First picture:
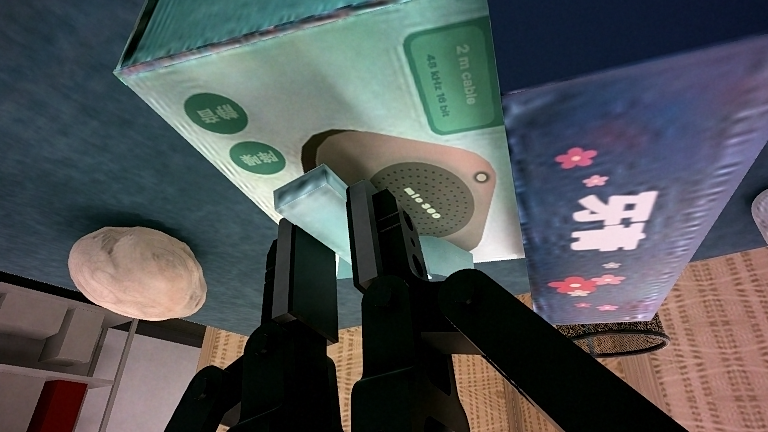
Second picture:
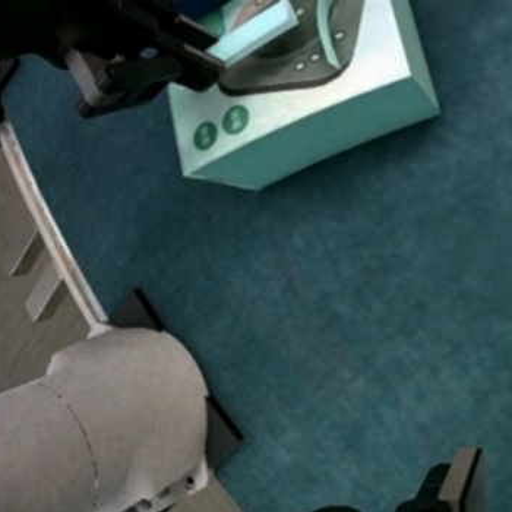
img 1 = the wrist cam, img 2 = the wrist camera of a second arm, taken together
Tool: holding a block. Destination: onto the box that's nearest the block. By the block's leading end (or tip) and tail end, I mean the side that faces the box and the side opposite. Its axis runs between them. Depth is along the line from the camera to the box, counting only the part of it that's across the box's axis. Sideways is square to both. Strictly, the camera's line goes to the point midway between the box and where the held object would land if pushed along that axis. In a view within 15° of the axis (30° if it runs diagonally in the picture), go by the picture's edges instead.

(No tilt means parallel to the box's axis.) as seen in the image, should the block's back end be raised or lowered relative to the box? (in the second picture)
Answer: it should be lowered.
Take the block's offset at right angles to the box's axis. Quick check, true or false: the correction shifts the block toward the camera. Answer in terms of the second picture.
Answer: True
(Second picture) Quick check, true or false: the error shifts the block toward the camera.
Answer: False
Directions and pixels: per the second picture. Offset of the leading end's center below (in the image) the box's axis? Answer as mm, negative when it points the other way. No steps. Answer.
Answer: 10
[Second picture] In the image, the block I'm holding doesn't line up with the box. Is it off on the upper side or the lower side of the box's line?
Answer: lower
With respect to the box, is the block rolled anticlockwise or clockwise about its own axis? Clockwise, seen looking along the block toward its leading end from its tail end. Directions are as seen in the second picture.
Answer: anticlockwise
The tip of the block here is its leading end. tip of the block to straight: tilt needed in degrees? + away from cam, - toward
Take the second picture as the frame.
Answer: +11°
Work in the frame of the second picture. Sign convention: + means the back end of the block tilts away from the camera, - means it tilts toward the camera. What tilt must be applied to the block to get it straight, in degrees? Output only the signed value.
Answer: -11
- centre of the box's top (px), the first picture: [380, 192]
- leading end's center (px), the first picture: [363, 233]
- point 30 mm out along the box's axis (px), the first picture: [378, 262]
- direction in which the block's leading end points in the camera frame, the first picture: [-0.18, -0.82, 0.55]
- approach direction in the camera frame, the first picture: [0.03, -0.87, 0.49]
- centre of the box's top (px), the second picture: [270, 49]
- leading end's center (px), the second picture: [237, 49]
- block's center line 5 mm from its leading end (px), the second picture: [232, 45]
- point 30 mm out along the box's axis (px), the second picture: [248, 35]
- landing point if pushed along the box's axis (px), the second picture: [255, 60]
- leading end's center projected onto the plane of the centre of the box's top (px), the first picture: [366, 177]
